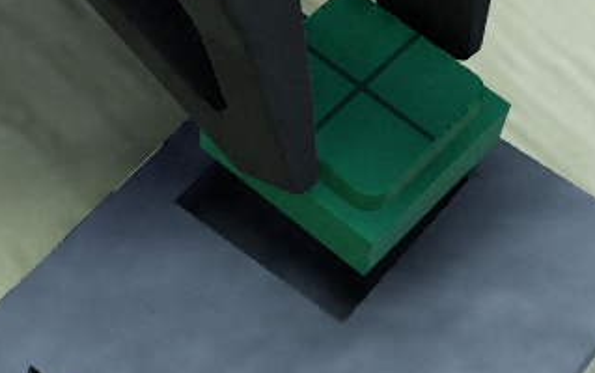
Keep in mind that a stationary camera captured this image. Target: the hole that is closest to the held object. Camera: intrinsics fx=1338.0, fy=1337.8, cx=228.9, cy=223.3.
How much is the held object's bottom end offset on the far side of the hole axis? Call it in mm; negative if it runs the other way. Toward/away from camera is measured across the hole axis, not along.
2.9

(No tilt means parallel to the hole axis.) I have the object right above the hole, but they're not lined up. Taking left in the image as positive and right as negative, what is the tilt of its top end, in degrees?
-1.9°

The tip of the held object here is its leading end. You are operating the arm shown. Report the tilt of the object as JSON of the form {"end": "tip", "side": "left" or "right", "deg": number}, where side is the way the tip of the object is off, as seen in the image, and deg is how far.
{"end": "tip", "side": "left", "deg": 1.9}

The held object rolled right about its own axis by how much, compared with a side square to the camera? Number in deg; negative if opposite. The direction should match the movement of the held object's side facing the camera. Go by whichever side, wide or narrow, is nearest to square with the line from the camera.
-30.8

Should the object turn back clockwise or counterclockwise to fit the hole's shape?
counterclockwise

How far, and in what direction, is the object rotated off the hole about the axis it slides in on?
2.7 degrees clockwise

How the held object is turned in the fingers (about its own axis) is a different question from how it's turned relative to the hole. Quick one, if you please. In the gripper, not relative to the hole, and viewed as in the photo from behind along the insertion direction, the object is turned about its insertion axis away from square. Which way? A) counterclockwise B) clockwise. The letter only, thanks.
A

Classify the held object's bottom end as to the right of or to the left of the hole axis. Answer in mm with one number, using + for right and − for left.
3.3

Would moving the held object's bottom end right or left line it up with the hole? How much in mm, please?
left, 3.3 mm
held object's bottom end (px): (349, 143)
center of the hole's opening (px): (322, 190)
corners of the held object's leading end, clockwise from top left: (199, 146), (337, 24), (498, 140), (363, 276)
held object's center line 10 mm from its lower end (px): (357, 104)
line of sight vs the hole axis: 32.5°
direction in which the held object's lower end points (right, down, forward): [-0.03, 0.50, 0.86]
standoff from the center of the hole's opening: 9.2 mm
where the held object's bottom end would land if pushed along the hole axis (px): (345, 177)
